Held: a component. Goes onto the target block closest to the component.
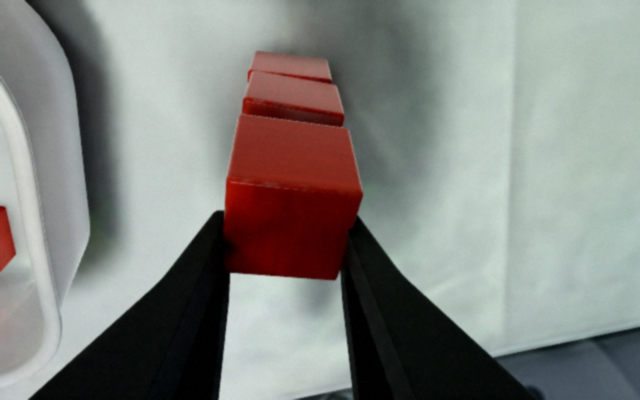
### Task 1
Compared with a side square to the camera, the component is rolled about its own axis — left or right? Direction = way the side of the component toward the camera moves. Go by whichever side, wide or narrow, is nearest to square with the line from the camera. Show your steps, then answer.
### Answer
Across its leading end, its midline runs from x=235, y=159 to x=338, y=171
Square to the camera, that would run from x=235, y=165 to x=339, y=165
So it's rolled about 8° right
Answer: Right

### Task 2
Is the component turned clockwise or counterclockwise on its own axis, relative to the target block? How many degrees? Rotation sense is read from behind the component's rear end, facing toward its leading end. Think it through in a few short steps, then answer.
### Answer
Across its leading end, its midline runs from x=235, y=159 to x=338, y=171
Matched to the target block, that would run from x=235, y=158 to x=338, y=172
So it's rolled about 1° counterclockwise
Answer: Counterclockwise, 1°

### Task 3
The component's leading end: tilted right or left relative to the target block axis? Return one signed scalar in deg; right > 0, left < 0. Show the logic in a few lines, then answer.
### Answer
Leading end at x=287, y=165
30 mm back along its center line: x=287, y=234
If it were straight, that would be at x=285, y=222
The difference has a component of 2.4 px right
At about 4.07 px/mm, that's 2.4 / 4.07 = 0.6 mm
Its rear end leans asin(0.6 / 30) = 1° that way, so its leading end points left
Answer: -1

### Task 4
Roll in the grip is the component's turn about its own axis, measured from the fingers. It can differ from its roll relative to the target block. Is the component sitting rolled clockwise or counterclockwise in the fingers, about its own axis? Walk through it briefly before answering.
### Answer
Across its leading end, its midline runs from x=235, y=159 to x=338, y=171
Square in the fingers, that would run from x=235, y=165 to x=339, y=165
So it's rolled about 8° clockwise
Answer: Clockwise

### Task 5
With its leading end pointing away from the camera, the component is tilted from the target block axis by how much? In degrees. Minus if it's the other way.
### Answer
-7

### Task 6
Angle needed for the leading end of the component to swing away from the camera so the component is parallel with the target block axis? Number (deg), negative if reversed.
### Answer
7

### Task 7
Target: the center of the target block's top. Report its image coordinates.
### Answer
x=287, y=152

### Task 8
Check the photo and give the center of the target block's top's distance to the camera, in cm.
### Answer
13.6 cm

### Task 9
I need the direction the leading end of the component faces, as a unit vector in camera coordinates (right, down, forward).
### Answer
[-0.06, -0.63, 0.77]

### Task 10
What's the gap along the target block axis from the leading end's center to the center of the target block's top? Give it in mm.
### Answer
9.0 mm

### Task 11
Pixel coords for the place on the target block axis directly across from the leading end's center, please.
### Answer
x=287, y=165

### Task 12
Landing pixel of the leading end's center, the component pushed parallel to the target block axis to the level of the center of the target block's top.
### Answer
x=288, y=152

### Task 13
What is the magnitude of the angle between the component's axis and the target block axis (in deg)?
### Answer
7°
